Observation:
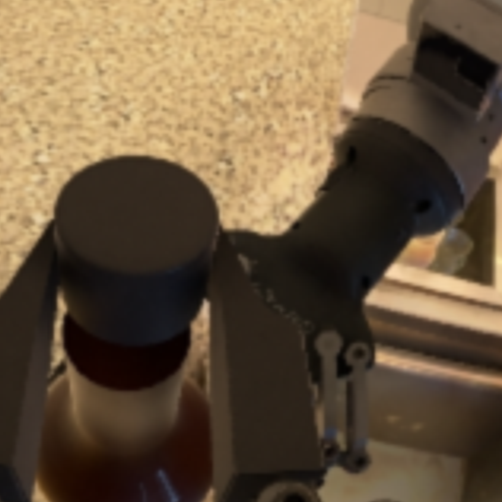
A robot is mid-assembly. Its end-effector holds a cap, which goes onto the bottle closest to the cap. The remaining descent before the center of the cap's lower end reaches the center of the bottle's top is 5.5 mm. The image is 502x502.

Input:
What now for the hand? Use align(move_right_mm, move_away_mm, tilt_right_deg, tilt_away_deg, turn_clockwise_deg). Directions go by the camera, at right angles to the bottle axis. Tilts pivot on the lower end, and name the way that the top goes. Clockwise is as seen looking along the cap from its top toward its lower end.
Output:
align(-1.2, -8.2, 0, -9, 0)
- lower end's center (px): (133, 283)
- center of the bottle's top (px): (126, 328)
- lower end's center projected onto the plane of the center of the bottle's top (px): (133, 295)
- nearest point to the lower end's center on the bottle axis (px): (127, 318)
